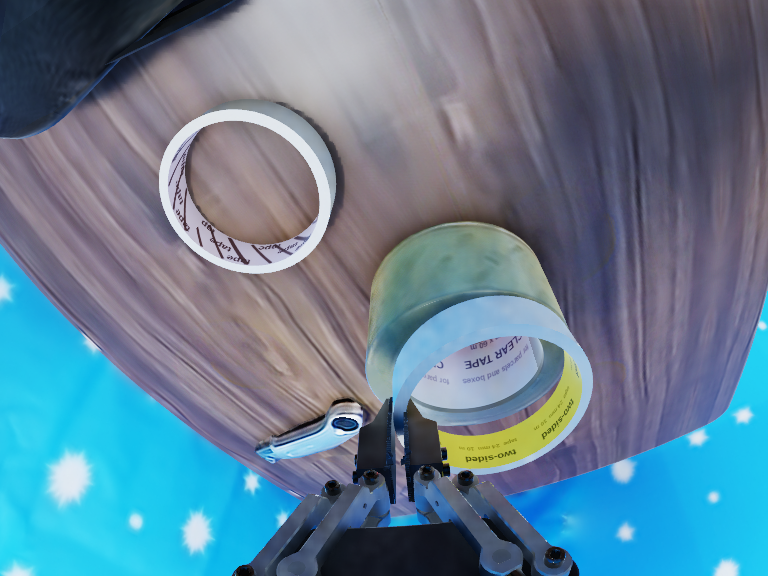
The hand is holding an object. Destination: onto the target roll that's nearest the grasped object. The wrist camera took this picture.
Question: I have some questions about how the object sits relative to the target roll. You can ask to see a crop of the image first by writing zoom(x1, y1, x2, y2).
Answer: zoom(250, 120, 700, 570)
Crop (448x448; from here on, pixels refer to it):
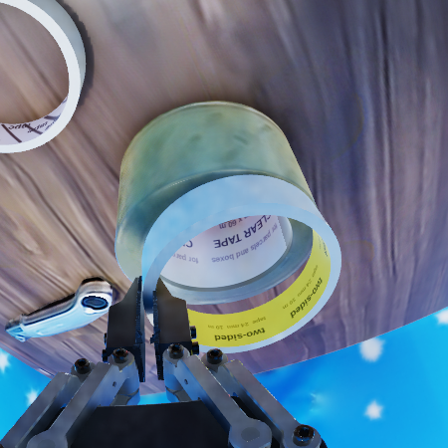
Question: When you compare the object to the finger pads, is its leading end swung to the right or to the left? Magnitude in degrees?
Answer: 0°
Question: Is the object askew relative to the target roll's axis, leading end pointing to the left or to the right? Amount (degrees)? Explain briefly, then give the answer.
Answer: Leading end at (235, 258)
20 mm back along its center line: (244, 285)
If it were straight, that would be at (241, 291)
The difference has a component of 3.4 px to the right
At about 2.13 px/mm, that's 3.4 / 2.13 = 1.6 mm
Its tail end leans asin(1.6 / 20) = 5° that way, so its leading end points to the left
=> left, 5°
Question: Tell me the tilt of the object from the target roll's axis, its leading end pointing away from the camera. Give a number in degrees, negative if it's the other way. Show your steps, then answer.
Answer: Leading end at (235, 258)
20 mm back along its center line: (244, 285)
If it were straight, that would be at (241, 291)
The difference has a component of 4.7 px nearer to the camera
At about 1.11 px/mm, that's 4.7 / 1.11 = 4.2 mm
Its tail end leans asin(4.2 / 20) = 12° that way, so its leading end points further from the camera
=> 12
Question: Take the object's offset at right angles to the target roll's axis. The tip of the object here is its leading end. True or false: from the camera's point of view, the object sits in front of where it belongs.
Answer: True
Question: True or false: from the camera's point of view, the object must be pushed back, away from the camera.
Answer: True
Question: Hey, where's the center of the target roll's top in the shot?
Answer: (220, 251)
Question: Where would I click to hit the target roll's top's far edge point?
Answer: (229, 303)
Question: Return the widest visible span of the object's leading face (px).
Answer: 186 px
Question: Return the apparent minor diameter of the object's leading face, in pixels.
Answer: 139 px
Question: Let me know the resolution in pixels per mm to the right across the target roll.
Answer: 1.8
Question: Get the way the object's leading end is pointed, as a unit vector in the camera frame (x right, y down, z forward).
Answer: [0.00, -0.44, 0.90]
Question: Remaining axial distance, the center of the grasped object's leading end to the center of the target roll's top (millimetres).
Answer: 14.4 mm
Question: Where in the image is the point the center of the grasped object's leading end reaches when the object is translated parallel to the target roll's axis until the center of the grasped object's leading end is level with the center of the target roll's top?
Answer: (231, 236)
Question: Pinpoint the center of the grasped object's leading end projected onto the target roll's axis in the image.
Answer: (223, 273)
